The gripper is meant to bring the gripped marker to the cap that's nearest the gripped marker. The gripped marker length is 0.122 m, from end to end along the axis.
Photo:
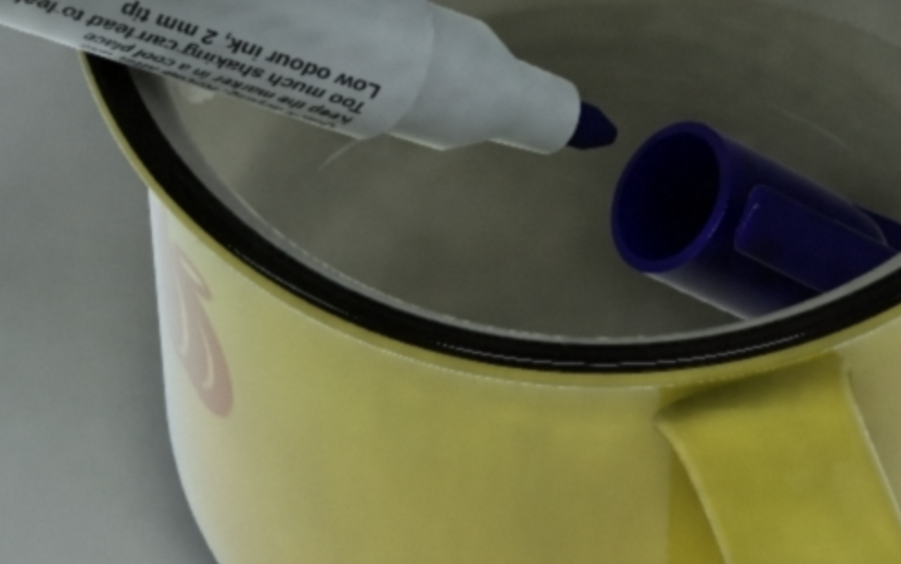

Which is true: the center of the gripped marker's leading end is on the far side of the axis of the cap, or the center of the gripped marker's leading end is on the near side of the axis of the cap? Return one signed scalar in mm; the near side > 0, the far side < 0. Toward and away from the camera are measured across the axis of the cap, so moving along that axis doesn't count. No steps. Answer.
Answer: 6.4
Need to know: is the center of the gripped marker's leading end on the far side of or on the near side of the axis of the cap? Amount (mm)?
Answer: Near side, 6.4 mm
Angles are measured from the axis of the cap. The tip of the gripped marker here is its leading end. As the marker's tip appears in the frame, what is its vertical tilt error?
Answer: Tip tilted up
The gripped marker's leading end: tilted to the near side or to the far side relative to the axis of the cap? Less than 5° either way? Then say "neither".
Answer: neither
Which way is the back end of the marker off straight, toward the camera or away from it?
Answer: Away from the camera, by 3°.
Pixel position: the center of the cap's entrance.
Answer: [668, 196]
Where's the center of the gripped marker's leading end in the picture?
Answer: [614, 136]
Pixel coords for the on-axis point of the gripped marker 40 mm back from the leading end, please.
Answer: [279, 24]
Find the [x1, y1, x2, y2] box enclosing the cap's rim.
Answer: [618, 132, 719, 261]
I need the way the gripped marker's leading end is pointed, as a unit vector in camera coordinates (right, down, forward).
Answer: [0.75, 0.24, 0.61]
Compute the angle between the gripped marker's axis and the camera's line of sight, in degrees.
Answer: 51°
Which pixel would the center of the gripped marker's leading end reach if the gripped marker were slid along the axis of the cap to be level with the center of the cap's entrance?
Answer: [722, 190]
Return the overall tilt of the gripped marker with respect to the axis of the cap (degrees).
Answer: 7°
